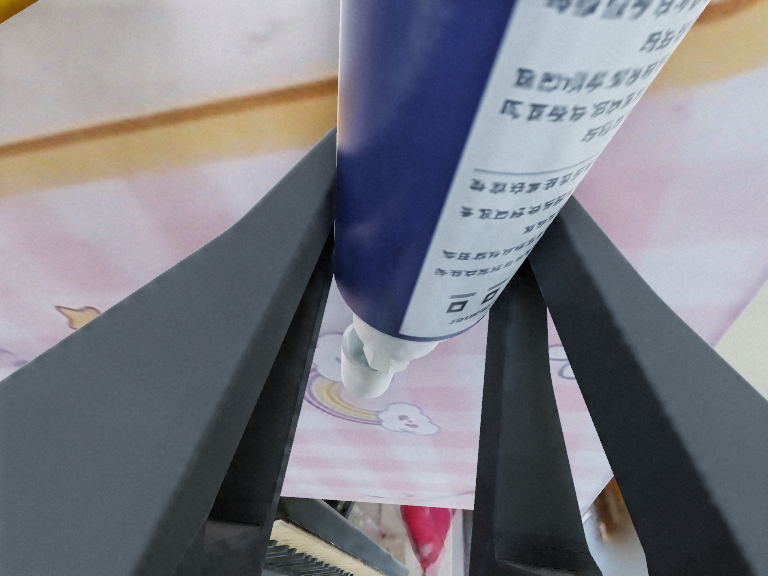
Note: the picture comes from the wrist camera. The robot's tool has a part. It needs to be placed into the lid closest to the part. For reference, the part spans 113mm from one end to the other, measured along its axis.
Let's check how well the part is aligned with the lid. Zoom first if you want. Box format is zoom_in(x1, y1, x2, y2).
zoom_in(240, 230, 460, 450)
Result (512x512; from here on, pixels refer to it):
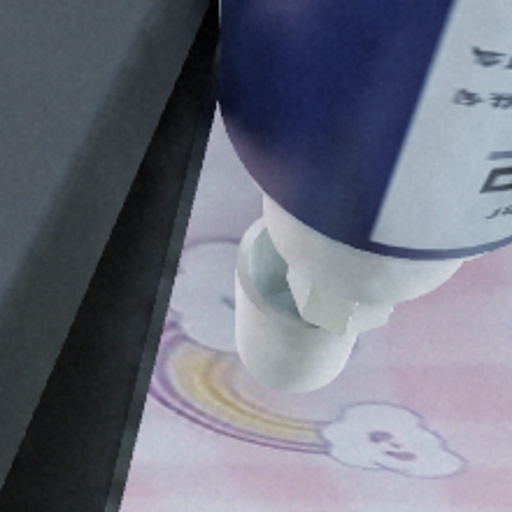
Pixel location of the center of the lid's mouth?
(308,264)
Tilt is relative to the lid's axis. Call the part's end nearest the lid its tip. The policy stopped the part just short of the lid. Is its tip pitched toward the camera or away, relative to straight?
Its tip is pitched away from the camera.
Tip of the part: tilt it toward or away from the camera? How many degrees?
Toward, 7°
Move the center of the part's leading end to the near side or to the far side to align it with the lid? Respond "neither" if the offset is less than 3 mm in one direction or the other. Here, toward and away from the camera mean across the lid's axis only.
far side
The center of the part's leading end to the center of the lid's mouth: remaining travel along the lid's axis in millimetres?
7 mm
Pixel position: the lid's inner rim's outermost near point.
(295,317)
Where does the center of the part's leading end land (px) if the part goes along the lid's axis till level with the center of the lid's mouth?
(338,306)
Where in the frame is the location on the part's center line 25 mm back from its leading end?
(377,184)
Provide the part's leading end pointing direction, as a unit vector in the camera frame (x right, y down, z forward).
[-0.12, 0.51, 0.85]
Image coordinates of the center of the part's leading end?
(344,281)
